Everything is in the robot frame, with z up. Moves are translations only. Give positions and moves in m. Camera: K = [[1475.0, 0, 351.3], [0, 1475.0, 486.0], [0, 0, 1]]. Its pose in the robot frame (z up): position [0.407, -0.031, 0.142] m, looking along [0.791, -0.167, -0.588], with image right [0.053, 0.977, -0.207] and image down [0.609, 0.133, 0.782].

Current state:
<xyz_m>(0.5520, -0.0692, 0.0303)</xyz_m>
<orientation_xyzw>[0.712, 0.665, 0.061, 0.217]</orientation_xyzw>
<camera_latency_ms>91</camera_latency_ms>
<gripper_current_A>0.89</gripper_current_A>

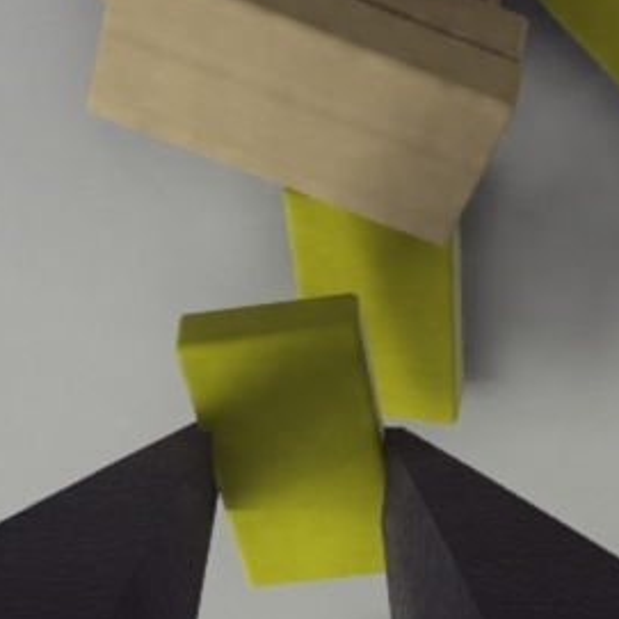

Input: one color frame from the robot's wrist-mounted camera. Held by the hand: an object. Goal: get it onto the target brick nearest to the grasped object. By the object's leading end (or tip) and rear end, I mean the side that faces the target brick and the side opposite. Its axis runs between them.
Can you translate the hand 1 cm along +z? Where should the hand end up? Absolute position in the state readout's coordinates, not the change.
(0.5520, -0.0692, 0.0403)
